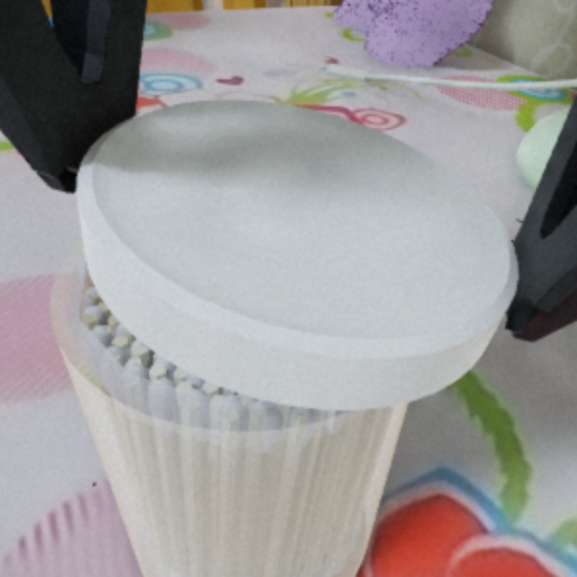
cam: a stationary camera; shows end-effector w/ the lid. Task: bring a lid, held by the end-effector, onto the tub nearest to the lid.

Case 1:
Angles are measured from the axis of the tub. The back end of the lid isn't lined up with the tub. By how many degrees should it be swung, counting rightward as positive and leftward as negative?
-7°
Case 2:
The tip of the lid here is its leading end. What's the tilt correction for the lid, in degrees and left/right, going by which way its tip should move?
7° right
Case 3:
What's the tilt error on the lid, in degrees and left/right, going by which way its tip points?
7° left
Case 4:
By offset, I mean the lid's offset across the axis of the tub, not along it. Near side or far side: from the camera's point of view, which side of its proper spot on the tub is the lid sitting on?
Near side
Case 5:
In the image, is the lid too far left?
No
